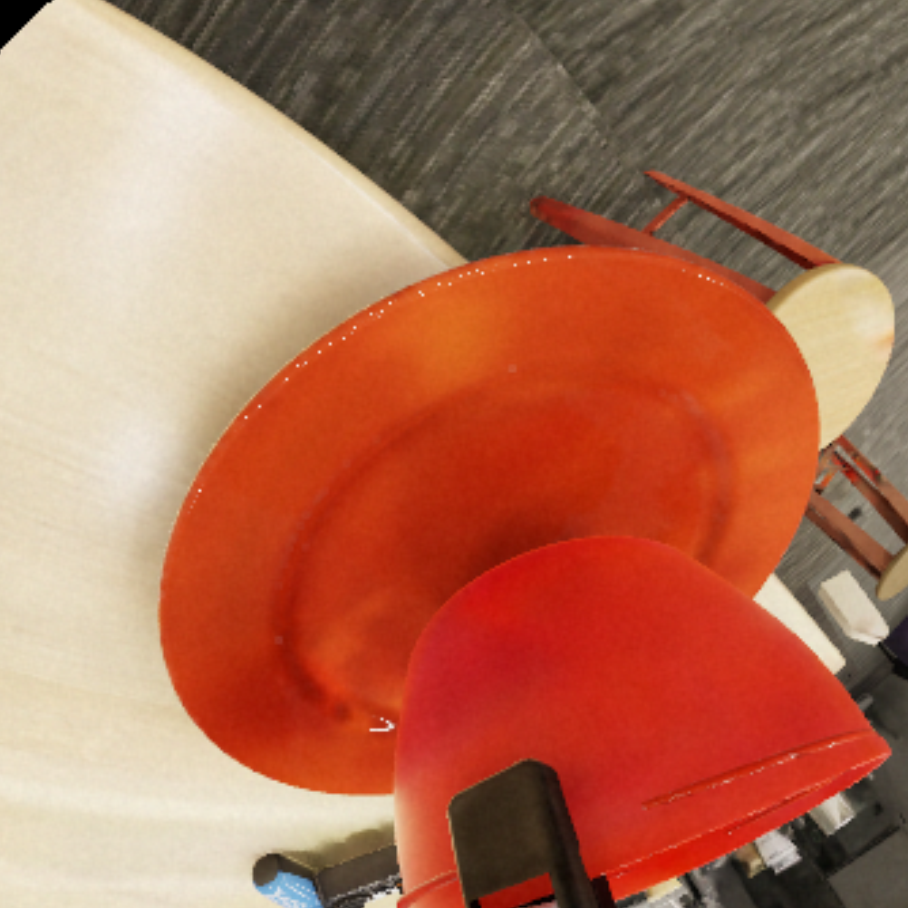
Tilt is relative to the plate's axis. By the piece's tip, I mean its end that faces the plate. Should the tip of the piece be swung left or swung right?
It should be swung left.
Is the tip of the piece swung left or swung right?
It's swung right.
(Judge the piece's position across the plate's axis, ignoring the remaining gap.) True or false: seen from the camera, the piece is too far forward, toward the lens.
True
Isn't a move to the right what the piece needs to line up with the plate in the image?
No
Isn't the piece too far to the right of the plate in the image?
Yes
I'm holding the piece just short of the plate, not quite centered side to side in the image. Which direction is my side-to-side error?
Rightward.
